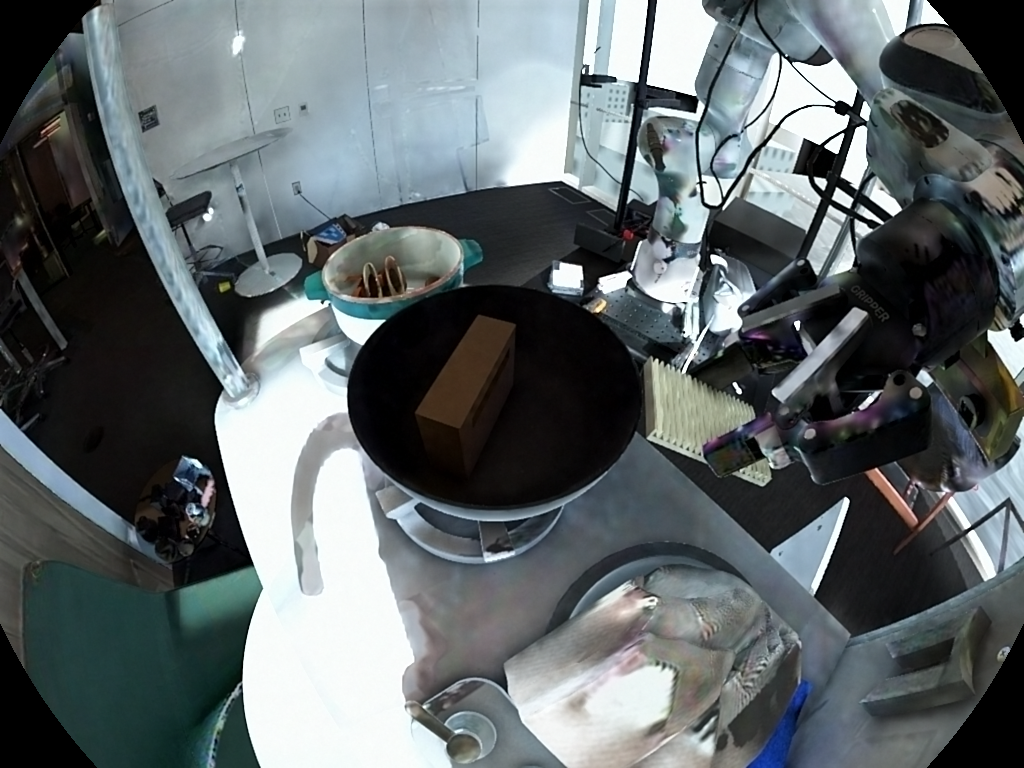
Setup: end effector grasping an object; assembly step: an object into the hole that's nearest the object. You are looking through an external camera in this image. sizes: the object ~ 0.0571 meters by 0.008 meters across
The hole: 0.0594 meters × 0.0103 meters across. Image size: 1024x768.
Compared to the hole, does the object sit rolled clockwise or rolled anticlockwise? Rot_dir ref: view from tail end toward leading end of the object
clockwise

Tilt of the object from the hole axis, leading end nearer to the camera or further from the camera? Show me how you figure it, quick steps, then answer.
If it were straight, the object would be seen about 98° from end-on
It's seen about 111° from end-on
Its tail end leans 111 - 98 = 13° further from the camera, so its leading end points nearer to the camera
Answer: nearer

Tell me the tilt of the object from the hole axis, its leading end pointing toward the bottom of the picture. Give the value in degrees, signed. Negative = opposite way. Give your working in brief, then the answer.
Leading end at (649, 393)
50 mm back along its center line: (723, 427)
If it were straight, that would be at (735, 419)
The difference has a component of 10.0 px toward the bottom of the picture
At about 1.87 px/mm, that's 10.0 / 1.87 = 5.3 mm
Its tail end leans asin(5.3 / 50) = 6° that way, so its leading end points toward the top of the picture
Answer: -6
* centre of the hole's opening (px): (492, 385)
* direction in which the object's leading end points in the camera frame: [-0.92, -0.38, -0.03]
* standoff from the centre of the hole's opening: 86.2 mm
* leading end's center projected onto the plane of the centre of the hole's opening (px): (490, 347)
